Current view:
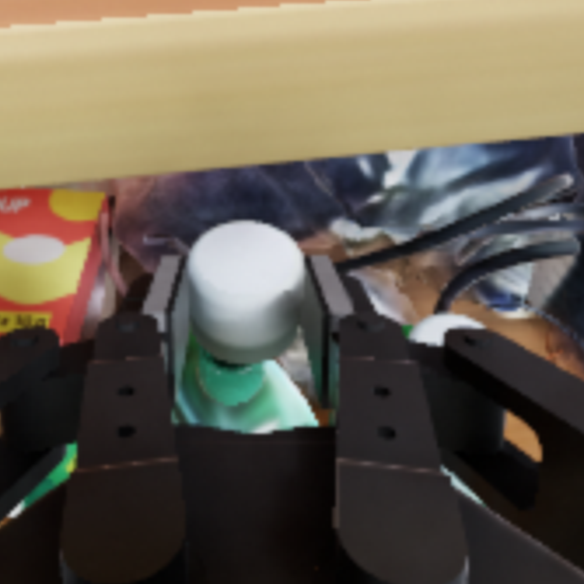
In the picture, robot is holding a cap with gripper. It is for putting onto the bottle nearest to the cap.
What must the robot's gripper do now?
Tilt the cap's tail end 8° toward the camera, pivoting on its leading end. Move the cap 4.0 mm left and 7.2 mm away from the camera. Then slide it straight on.
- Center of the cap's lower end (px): (244, 316)
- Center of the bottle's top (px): (231, 343)
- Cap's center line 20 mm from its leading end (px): (245, 267)
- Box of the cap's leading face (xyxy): [189, 275, 299, 364]
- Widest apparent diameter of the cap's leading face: 110 px
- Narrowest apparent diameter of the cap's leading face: 89 px
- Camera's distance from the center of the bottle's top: 19.8 cm
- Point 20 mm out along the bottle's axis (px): (231, 310)
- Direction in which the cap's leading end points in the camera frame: [0.02, 0.79, 0.61]
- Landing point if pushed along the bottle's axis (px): (243, 364)
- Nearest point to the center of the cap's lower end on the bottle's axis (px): (230, 294)
